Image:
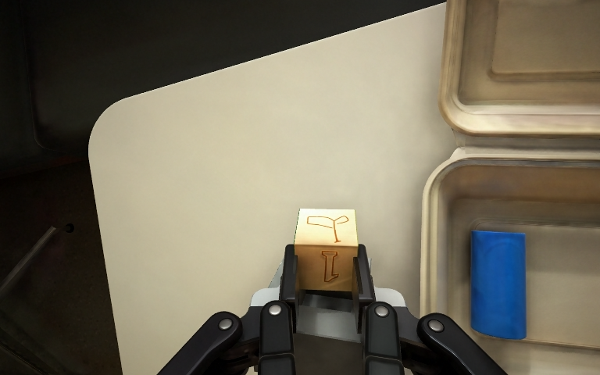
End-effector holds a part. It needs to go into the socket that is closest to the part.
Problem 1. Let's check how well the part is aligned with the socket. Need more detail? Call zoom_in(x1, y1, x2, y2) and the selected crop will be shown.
zoom_in(220, 180, 400, 360)
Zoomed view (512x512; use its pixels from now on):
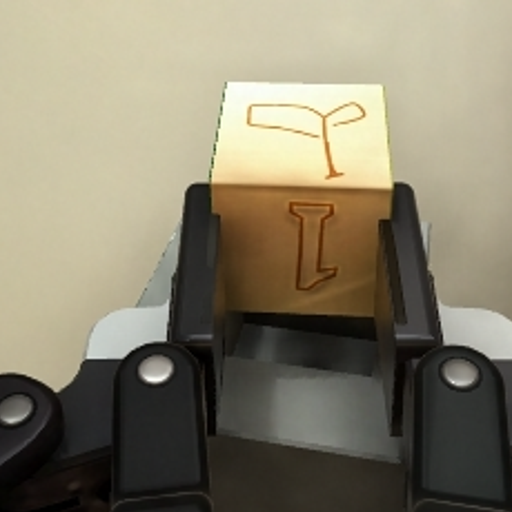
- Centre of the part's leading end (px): (302, 255)
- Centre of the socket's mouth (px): (300, 310)
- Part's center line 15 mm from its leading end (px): (302, 194)
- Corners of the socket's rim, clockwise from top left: (241, 255), (387, 272), (372, 377), (204, 352)
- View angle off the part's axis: 46°
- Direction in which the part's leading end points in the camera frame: [0.04, 0.87, 0.50]
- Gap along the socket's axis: 13 mm
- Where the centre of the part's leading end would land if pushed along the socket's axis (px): (302, 311)

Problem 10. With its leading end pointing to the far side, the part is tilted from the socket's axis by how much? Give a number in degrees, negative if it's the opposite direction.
8

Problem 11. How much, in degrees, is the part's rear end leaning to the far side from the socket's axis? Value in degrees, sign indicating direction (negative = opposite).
-8

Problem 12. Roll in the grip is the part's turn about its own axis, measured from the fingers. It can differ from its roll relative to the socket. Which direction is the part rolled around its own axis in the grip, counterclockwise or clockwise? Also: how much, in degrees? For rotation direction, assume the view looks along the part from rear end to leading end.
3° clockwise

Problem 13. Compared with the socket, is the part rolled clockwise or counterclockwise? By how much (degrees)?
8° counterclockwise

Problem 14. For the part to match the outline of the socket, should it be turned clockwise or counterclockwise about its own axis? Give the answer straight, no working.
Clockwise
